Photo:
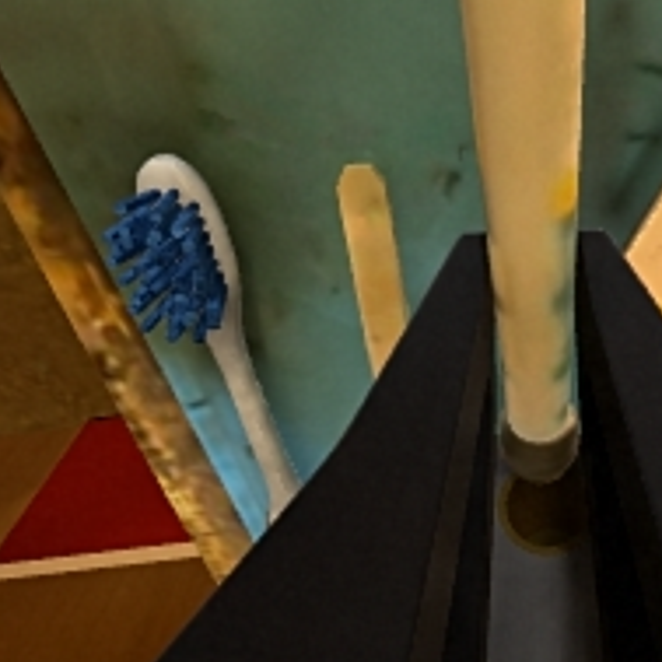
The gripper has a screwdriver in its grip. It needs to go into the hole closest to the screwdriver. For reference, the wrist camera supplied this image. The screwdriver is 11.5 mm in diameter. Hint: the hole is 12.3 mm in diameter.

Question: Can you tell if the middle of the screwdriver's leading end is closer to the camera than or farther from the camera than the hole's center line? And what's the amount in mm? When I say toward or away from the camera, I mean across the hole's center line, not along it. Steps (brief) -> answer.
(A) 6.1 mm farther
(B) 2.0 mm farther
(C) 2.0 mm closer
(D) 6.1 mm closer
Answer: Leading end at [539, 454], hole at [547, 504]
Gap along the axis ≈ 3.7 mm
Pushed straight in, it lands at [540, 466]
Its miss has a component of 38.6 px farther from the camera
Scale that way ≈ 6.28 px/mm
Offset = 38.6 / 6.28 = 6.1 mm
So: A

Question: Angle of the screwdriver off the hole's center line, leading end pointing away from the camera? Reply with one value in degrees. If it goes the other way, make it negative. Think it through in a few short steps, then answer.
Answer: If it were straight, the screwdriver would be seen about 28° from end-on
It's seen about 23° from end-on
Its tail end leans 28 - 23 = 5° closer to the camera, so its leading end points farther from the camera
So: +5

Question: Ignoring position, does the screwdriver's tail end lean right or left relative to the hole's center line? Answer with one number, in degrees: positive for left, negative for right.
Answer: -1
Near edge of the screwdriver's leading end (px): [541, 486]
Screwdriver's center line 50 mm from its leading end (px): [530, 235]
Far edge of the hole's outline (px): [544, 466]
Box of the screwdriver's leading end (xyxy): [507, 425, 571, 486]
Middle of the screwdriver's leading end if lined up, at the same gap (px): [546, 493]
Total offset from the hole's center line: 6.2 mm
